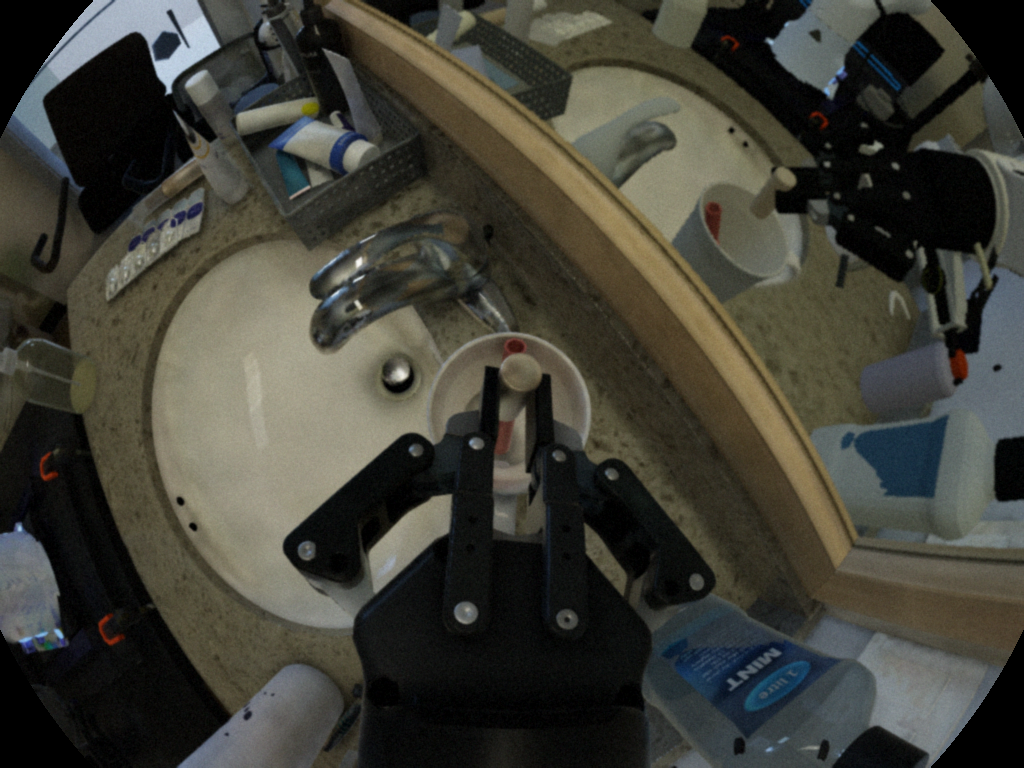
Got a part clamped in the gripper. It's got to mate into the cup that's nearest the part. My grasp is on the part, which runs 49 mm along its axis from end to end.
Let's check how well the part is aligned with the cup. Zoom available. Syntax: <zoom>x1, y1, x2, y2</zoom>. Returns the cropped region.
<zoom>350, 210, 690, 550</zoom>
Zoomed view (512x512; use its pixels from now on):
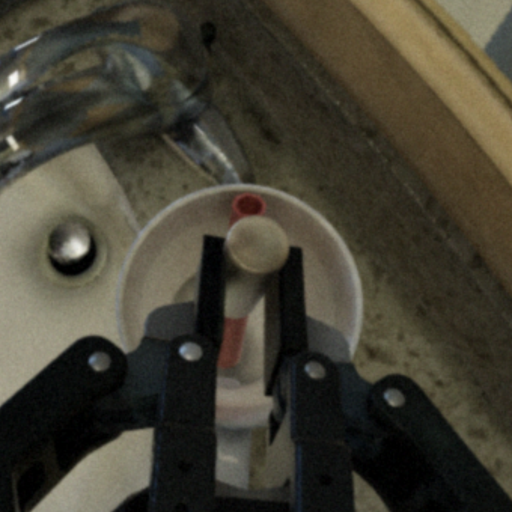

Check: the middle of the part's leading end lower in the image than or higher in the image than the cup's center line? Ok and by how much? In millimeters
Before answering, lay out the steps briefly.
Lower end at (233, 295), cup at (241, 303)
Gap along the axis ≈ 17.5 mm
Pushed straight in, it lands at (231, 301)
Its miss has a component of 1.4 px up in the image
Scale that way ≈ 2.71 px/mm
Offset = 1.4 / 2.71 = 0.5 mm
Answer: Higher, 0.5 mm

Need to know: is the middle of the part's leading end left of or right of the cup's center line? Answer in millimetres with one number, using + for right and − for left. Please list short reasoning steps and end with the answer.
Lower end at (233, 295), cup at (241, 303)
Gap along the axis ≈ 17.5 mm
Pushed straight in, it lands at (231, 301)
Its miss has a component of 10.7 px left
Scale that way ≈ 2.73 px/mm
Offset = 10.7 / 2.73 = 3.9 mm
Answer: -3.9

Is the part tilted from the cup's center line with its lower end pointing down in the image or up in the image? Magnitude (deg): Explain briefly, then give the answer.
Lower end at (233, 295)
30 mm back along its center line: (247, 266)
If it were straight, that would be at (238, 281)
The difference has a component of 15.1 px up in the image
At about 3.42 px/mm, that's 15.1 / 3.42 = 4.4 mm
Its upper end leans asin(4.4 / 30) = 8° that way, so its lower end points down in the image
Answer: Down, 8°
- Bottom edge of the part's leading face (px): (233, 319)
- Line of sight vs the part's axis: 18°
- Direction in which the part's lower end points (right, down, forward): [-0.15, 0.33, 0.93]
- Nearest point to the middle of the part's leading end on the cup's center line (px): (244, 297)
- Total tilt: 10°
